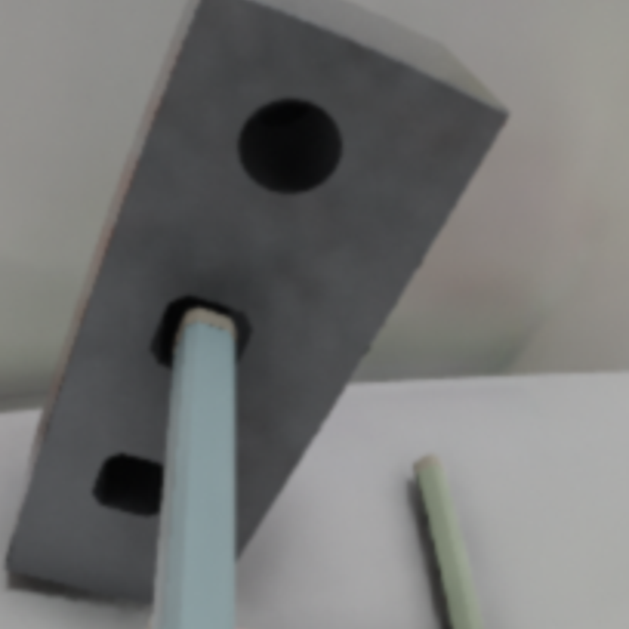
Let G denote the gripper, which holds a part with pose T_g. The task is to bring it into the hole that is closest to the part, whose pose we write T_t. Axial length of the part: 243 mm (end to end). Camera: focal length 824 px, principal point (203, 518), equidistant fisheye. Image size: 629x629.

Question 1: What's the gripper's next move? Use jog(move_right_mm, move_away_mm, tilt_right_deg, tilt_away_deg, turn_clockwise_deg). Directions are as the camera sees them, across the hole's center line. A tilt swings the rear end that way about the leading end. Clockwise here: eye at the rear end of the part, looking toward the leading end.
jog(-0.6, 4.8, 1, 3, 0)
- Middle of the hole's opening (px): (200, 339)
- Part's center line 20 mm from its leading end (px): (201, 420)
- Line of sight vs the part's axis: 30.6°
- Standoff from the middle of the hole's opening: 4.8 mm
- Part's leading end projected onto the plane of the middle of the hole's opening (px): (205, 310)
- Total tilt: 2.9°
